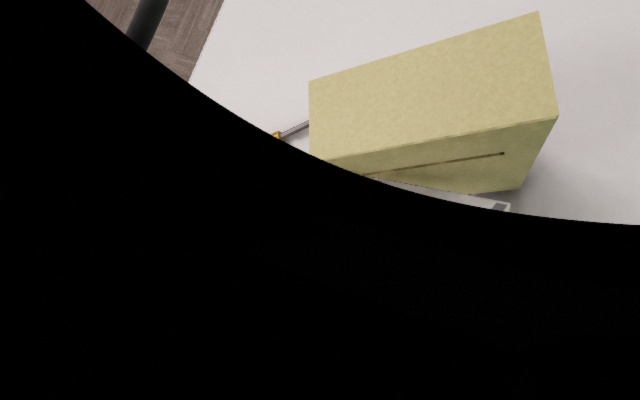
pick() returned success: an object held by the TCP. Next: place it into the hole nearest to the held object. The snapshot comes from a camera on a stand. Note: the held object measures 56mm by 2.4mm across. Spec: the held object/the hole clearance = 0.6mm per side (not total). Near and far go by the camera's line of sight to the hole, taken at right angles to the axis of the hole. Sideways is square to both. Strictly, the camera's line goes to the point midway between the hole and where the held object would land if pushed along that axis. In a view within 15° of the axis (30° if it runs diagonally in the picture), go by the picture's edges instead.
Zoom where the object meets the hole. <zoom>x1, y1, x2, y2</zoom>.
<zoom>320, 40, 580, 300</zoom>
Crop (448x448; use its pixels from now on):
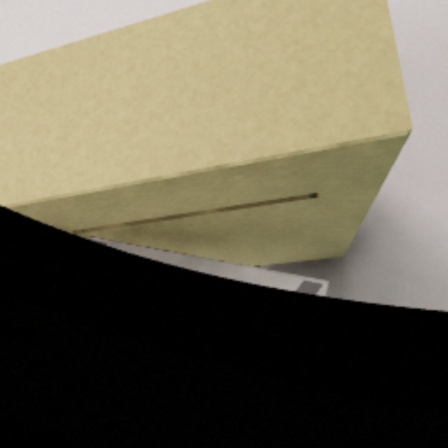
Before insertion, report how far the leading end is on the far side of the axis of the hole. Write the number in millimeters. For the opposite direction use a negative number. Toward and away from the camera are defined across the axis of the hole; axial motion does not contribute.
4
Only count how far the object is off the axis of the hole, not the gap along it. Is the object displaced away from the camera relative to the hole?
Yes
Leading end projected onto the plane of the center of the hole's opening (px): [195, 219]
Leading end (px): [199, 257]
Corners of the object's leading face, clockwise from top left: [89, 235], [329, 280], [327, 282], [91, 238]
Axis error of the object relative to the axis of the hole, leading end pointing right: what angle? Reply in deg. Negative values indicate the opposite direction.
18
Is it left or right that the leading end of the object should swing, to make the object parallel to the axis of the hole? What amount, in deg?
Left, 18°
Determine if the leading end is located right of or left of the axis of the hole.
Right
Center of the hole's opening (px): [185, 215]
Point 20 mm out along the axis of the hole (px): [193, 296]
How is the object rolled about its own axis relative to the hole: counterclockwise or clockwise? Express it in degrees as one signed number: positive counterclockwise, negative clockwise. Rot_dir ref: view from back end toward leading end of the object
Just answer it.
-5
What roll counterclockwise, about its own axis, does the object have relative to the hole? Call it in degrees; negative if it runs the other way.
-5
